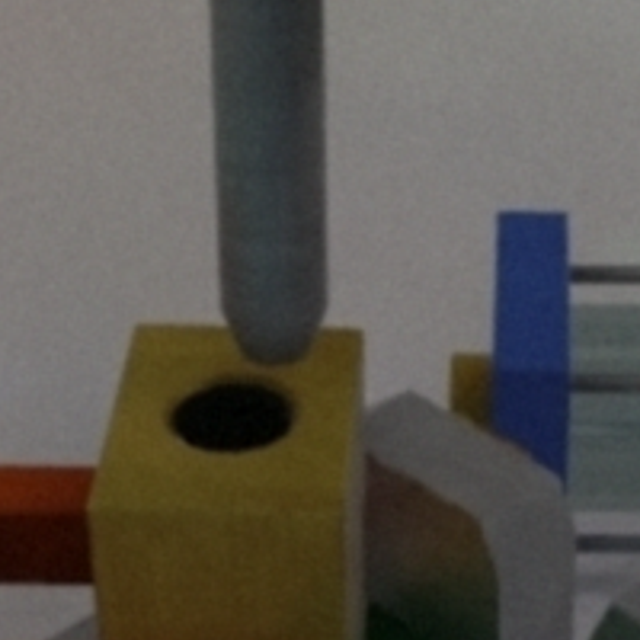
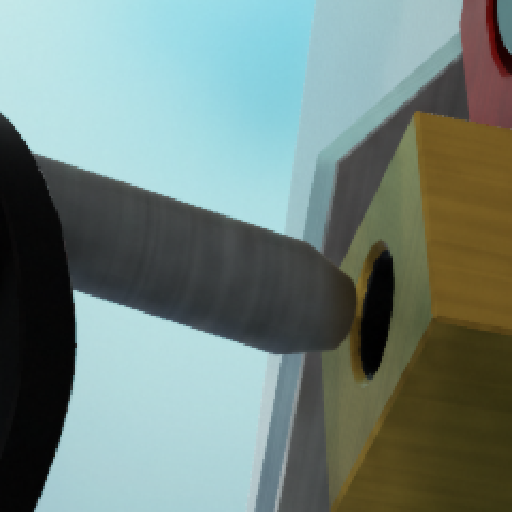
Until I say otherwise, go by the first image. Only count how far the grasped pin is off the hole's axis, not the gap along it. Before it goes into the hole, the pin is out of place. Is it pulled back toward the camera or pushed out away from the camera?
Pushed out
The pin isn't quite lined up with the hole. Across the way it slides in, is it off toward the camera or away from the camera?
away
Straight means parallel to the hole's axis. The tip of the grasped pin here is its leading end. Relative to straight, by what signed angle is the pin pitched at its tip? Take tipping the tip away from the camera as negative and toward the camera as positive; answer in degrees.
+11°
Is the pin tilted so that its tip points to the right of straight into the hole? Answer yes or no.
no
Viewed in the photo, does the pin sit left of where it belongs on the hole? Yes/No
No
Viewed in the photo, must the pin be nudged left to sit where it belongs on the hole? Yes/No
Yes
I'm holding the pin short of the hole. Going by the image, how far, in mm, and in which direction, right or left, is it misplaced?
3.4 mm, right
